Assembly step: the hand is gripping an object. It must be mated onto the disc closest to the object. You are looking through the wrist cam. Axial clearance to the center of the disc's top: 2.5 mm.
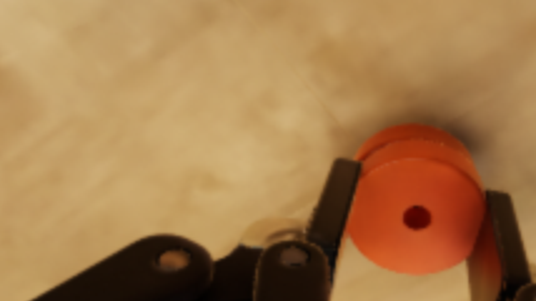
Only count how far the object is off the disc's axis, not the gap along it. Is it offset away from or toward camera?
Toward

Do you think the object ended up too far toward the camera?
Yes

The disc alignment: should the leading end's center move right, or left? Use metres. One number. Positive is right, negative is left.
-0.002

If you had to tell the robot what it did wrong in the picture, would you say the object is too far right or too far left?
I'd say it's too far right.

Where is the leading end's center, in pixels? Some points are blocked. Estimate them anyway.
[418, 198]

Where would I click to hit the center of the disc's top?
[412, 197]

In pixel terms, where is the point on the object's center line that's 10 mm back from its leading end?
[416, 220]

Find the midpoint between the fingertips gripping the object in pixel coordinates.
[417, 203]

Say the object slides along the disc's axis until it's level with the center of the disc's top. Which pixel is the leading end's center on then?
[418, 193]
